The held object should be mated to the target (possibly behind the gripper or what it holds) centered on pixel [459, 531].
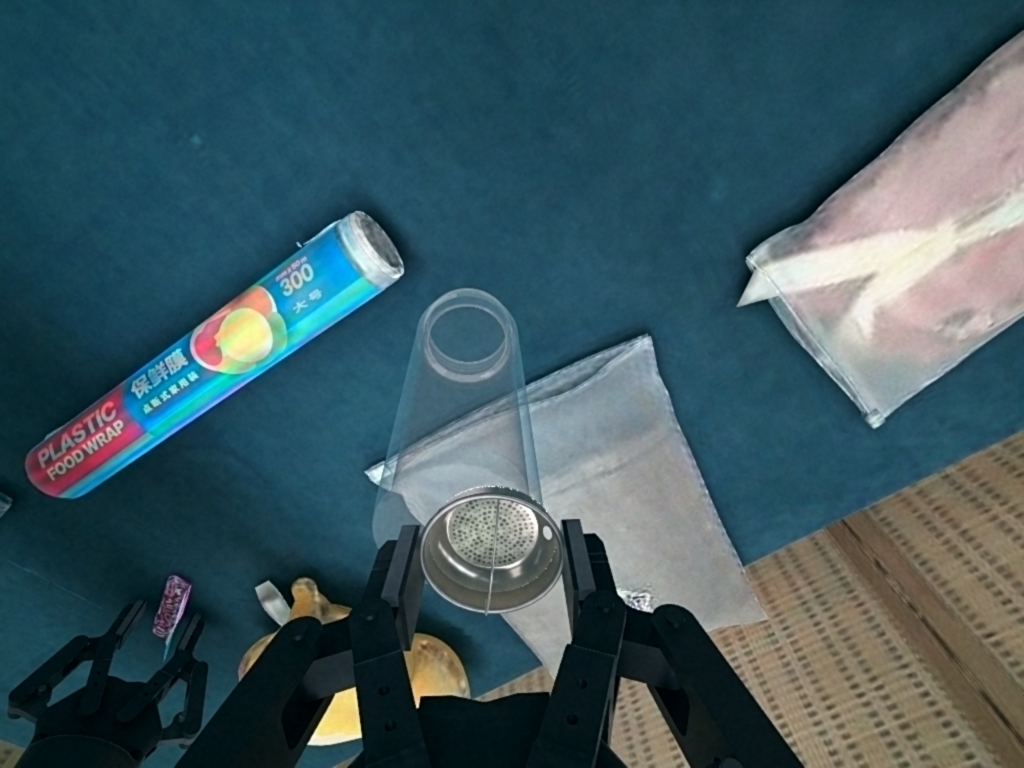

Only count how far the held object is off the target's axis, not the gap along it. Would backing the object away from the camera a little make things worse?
No
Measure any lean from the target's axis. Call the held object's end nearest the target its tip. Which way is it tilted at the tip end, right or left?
right
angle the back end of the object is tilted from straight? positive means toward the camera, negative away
+9°
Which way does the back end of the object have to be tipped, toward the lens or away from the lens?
Away from the lens
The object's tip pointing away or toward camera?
away
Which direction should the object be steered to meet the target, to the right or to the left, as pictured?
It should be steered to the left.
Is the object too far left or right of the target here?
right
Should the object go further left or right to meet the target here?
left
